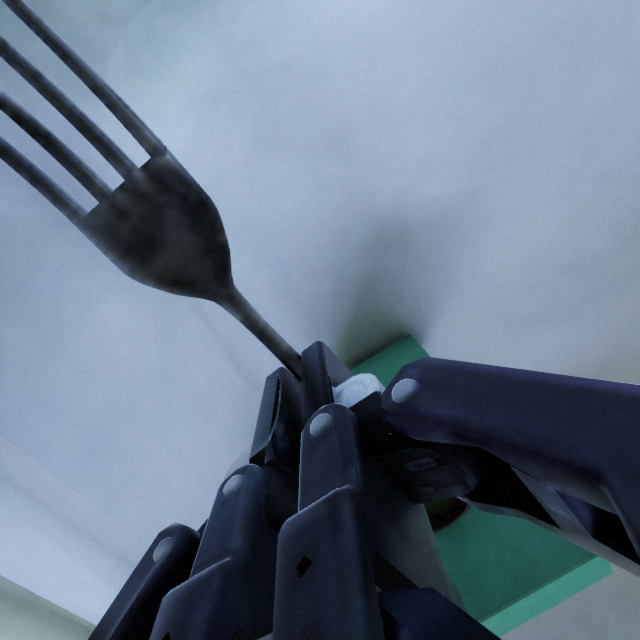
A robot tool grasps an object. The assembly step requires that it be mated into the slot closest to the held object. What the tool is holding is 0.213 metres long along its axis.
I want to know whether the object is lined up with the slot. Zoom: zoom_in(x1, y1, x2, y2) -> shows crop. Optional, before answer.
zoom_in(390, 450, 500, 560)
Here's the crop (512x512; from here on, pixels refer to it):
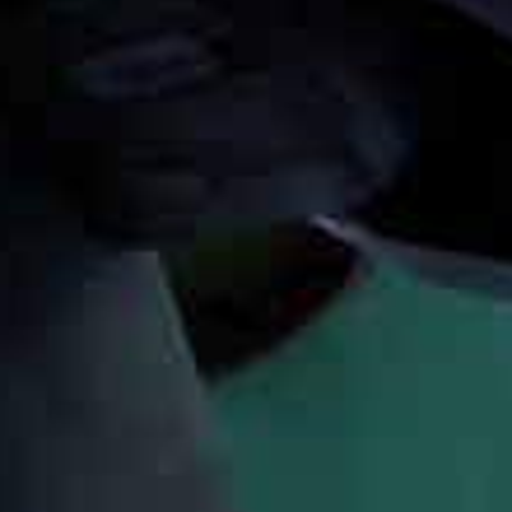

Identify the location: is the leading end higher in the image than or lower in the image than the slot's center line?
higher

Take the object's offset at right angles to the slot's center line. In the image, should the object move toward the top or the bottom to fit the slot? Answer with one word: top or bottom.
bottom

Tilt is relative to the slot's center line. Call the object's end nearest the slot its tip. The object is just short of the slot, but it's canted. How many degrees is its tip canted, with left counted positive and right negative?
-8°

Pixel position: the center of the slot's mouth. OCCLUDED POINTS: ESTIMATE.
(241, 313)

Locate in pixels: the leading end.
(262, 281)

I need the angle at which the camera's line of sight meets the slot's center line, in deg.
29

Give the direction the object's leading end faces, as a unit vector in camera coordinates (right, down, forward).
[0.60, 0.66, 0.45]

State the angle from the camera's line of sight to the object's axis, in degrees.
33

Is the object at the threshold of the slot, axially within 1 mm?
yes

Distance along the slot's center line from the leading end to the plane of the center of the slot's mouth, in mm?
0.8 mm

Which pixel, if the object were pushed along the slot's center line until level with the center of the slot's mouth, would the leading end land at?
(265, 286)

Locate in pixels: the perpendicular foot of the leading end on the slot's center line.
(238, 309)
